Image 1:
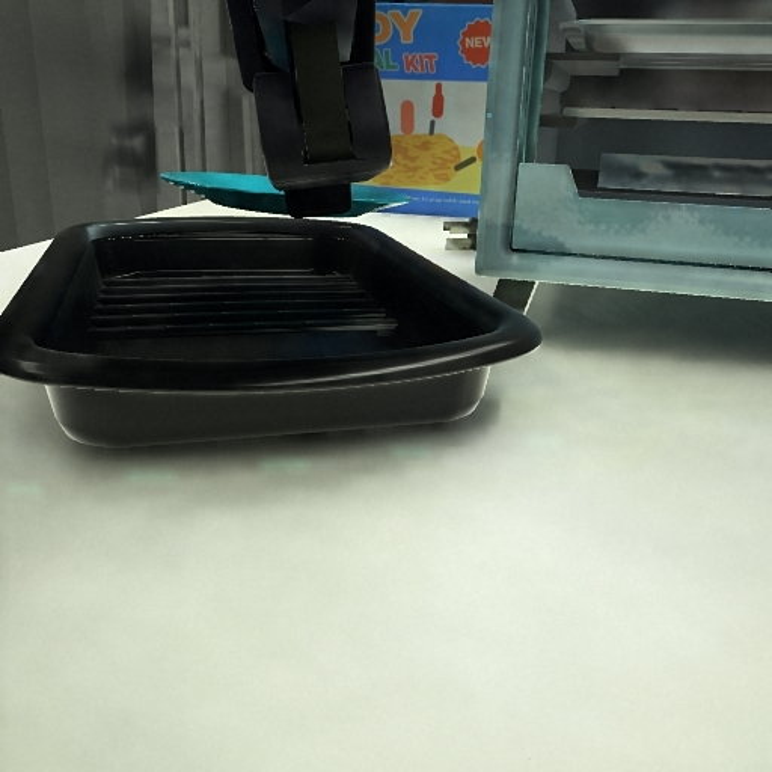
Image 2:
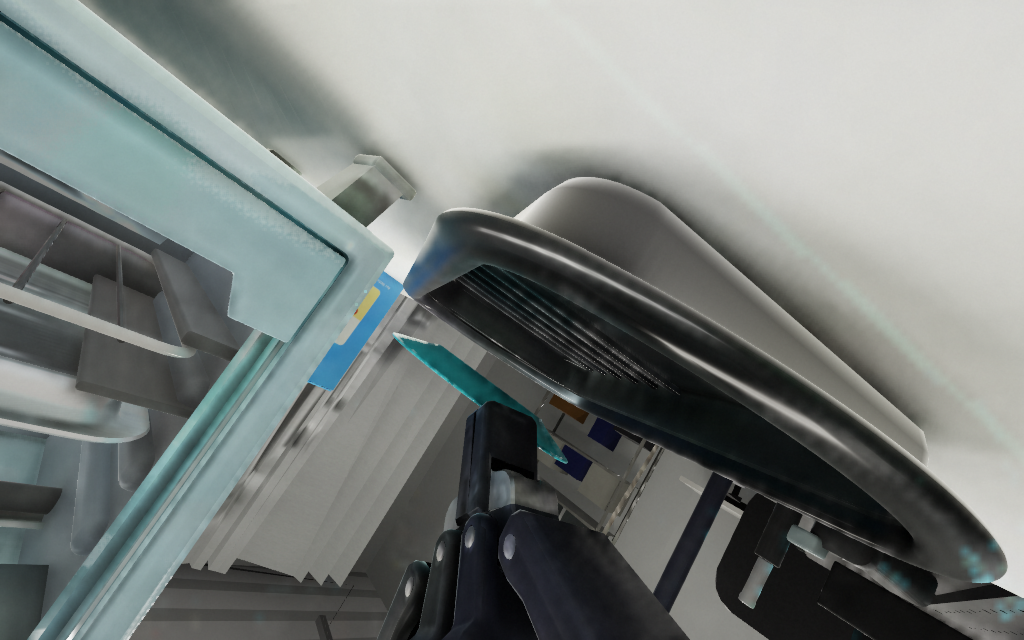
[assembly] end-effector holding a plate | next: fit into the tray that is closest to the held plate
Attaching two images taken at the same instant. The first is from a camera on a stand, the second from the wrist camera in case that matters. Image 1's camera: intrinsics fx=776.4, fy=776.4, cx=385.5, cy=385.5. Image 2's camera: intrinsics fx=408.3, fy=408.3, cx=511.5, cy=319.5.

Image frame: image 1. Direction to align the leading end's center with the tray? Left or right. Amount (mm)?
Left, 14.9 mm
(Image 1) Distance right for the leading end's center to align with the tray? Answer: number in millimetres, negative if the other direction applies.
-14.9
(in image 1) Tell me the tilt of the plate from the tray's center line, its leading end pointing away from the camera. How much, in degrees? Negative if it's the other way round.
-2
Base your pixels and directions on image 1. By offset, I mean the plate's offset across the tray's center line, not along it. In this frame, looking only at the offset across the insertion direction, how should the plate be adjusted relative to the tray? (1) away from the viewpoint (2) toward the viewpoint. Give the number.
2
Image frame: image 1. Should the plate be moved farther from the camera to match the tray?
No
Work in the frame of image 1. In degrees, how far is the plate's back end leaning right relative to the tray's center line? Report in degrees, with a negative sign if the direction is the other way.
4
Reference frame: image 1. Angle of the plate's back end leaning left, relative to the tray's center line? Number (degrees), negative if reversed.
-4
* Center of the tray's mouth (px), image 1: (250, 264)
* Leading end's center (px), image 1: (287, 207)
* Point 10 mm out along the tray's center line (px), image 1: (249, 238)
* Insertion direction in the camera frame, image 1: [-0.03, 0.94, 0.34]
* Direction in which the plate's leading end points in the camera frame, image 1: [-0.10, 0.95, 0.30]
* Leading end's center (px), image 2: (490, 381)
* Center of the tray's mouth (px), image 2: (555, 372)
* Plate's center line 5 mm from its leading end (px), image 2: (484, 390)
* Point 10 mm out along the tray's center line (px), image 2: (544, 392)
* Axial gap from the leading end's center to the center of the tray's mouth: 18.5 mm
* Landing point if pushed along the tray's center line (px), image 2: (510, 348)
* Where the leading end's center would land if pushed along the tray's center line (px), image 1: (288, 253)
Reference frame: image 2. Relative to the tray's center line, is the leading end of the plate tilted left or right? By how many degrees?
Right, 5°
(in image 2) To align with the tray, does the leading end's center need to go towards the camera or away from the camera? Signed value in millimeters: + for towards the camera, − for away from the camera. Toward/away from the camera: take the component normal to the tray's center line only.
12.8
